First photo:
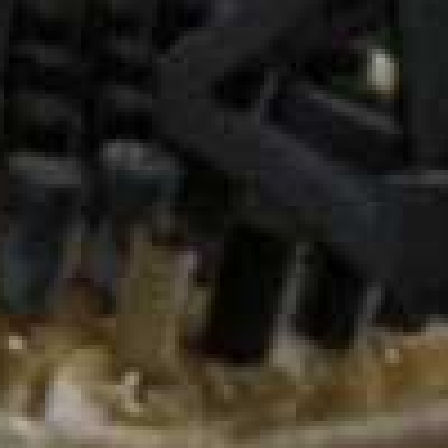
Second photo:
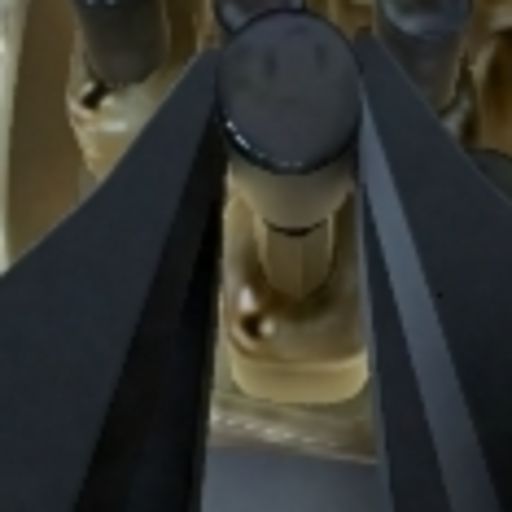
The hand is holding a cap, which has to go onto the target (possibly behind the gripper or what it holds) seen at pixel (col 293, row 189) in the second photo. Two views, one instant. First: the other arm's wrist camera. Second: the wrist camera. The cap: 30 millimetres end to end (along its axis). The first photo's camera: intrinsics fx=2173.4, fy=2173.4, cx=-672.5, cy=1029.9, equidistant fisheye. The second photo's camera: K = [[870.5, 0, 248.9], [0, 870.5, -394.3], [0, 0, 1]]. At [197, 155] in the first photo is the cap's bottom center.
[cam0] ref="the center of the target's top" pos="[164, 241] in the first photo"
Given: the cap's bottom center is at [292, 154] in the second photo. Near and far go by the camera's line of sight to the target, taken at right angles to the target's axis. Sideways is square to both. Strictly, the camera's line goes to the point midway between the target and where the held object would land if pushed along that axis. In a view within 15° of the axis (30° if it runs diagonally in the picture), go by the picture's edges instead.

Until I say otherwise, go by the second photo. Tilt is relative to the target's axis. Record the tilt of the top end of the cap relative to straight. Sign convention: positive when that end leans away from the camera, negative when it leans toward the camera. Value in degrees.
-8°

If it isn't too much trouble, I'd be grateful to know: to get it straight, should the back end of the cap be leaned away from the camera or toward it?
Away

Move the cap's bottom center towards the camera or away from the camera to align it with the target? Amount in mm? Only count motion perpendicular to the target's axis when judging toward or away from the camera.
Away, 2.6 mm

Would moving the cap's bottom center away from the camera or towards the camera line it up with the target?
Away
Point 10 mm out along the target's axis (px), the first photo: [176, 192]
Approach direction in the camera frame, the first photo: [-0.03, 0.70, 0.71]
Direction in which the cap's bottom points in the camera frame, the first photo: [-0.10, 0.60, 0.79]
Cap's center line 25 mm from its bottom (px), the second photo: [289, 96]
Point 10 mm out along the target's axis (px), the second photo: [292, 160]
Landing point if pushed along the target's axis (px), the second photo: [295, 210]
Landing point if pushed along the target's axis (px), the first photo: [175, 247]
